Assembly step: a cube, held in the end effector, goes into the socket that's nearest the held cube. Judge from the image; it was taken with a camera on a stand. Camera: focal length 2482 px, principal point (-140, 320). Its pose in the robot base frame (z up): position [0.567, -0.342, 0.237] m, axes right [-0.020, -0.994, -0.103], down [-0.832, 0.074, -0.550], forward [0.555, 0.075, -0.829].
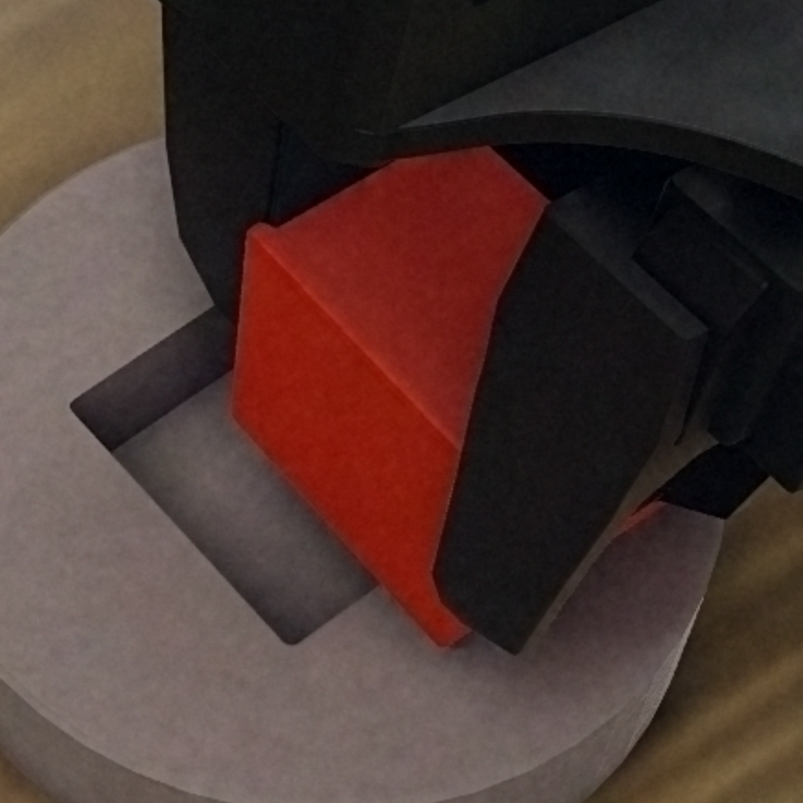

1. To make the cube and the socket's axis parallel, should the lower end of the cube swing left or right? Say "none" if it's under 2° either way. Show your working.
Lower end at (458, 450)
20 mm back along its center line: (488, 320)
If it were straight, that would be at (481, 326)
The difference has a component of 5.7 px right
At about 12.55 px/mm, that's 5.7 / 12.55 = 0.5 mm
Its top leans asin(0.5 / 20) = 1° that way, so its lower end points left
Answer: none

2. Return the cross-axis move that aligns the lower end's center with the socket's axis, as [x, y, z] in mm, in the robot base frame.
[3.6, 12.8, 0.0]

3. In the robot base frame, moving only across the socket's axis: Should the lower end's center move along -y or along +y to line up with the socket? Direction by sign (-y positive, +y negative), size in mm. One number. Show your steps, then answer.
Move right ≈ -13.3 mm, along [-0.25, -0.97, 0.00]
Move farther from the camera ≈ 0.3 mm, along [0.97, -0.25, 0.00]
y: -13.3 × -0.97 + 0.3 × -0.25 = 12.8 mm
Answer: -12.8

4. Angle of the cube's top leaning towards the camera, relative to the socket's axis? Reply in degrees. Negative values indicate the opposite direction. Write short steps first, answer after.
If it were straight, the cube would be seen about 31° from end-on
It's seen about 33° from end-on
Its top leans 33 - 31 = 2° farther from the camera, so its lower end points closer to the camera
Answer: -2

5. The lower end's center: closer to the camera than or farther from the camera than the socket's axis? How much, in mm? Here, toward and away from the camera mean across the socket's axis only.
0.3 mm closer

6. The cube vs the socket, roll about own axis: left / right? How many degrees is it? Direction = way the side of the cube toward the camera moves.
2° left

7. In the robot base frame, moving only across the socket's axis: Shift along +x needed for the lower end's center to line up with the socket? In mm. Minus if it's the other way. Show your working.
Move right ≈ -13.3 mm, along [-0.25, -0.97, 0.00]
Move farther from the camera ≈ 0.3 mm, along [0.97, -0.25, 0.00]
x: -13.3 × -0.25 + 0.3 × 0.97 = 3.6 mm
Answer: 3.6
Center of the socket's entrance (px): (307, 429)
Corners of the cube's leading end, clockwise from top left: (226, 415), (473, 266), (697, 486), (440, 654)
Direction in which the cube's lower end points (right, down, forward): [0.07, 0.58, 0.81]
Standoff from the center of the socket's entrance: 0.7 mm
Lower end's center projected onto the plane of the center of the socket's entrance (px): (457, 454)
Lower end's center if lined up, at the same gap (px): (308, 425)
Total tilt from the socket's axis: 2°
